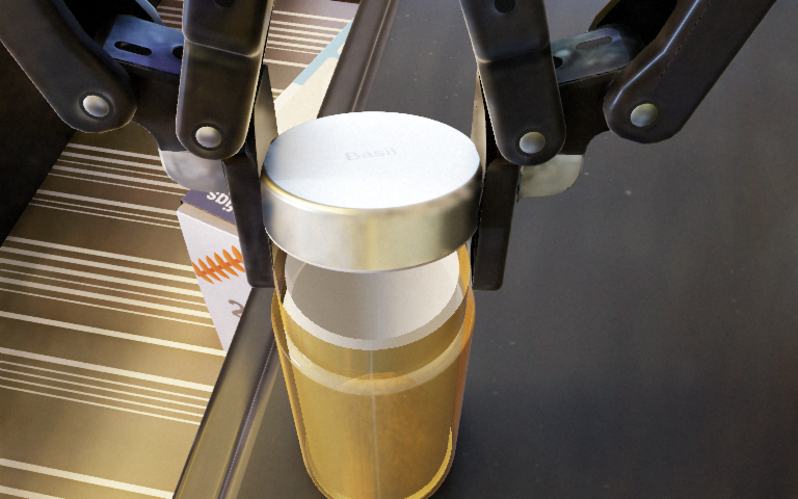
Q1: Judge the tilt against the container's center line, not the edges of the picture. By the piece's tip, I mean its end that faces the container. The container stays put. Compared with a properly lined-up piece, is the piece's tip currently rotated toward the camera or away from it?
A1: The tip is rotated 18.6° toward the camera.

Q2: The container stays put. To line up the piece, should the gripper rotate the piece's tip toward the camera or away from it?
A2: Rotate the tip 18.6° away from the camera.

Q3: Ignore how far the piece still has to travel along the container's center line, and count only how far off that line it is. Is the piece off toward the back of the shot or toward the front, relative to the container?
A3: Toward the back

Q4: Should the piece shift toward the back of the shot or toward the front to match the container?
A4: Toward the front

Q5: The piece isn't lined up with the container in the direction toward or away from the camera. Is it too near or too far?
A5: Too far
